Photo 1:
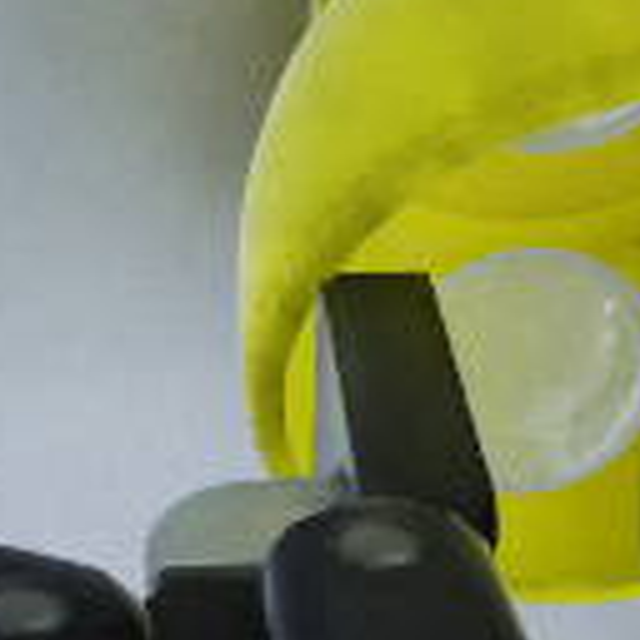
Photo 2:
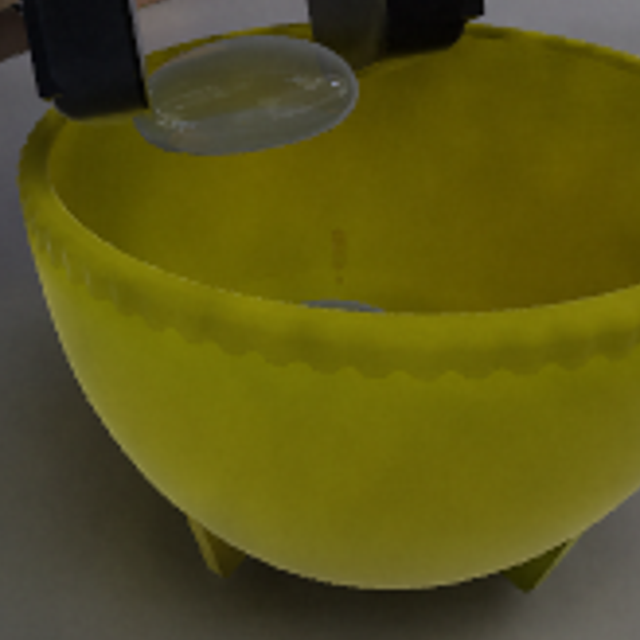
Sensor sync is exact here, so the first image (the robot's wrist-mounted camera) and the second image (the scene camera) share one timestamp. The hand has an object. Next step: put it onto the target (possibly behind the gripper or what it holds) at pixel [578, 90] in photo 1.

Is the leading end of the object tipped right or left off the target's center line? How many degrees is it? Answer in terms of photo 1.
0°
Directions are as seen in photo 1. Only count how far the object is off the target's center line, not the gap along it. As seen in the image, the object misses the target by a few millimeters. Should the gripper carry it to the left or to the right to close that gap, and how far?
To the right, 9 mm
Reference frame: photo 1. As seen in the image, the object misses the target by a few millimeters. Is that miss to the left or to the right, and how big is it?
To the left, 9 mm
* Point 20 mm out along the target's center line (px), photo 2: (342, 152)
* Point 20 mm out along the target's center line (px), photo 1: (635, 281)
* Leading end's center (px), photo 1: (517, 351)
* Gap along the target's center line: 24 mm
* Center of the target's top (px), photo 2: (336, 328)
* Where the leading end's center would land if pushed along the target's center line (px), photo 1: (458, 118)
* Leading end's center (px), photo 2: (245, 130)
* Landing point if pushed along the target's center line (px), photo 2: (253, 351)
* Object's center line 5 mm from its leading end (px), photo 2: (238, 71)
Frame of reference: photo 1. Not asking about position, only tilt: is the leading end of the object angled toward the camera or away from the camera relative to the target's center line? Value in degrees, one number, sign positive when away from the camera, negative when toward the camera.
12
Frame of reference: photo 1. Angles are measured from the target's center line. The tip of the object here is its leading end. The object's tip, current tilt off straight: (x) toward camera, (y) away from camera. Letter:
y
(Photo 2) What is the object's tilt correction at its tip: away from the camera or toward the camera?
The tip needs 10° away from the camera.
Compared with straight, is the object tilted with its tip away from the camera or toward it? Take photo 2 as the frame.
It's tilted with its tip toward the camera.
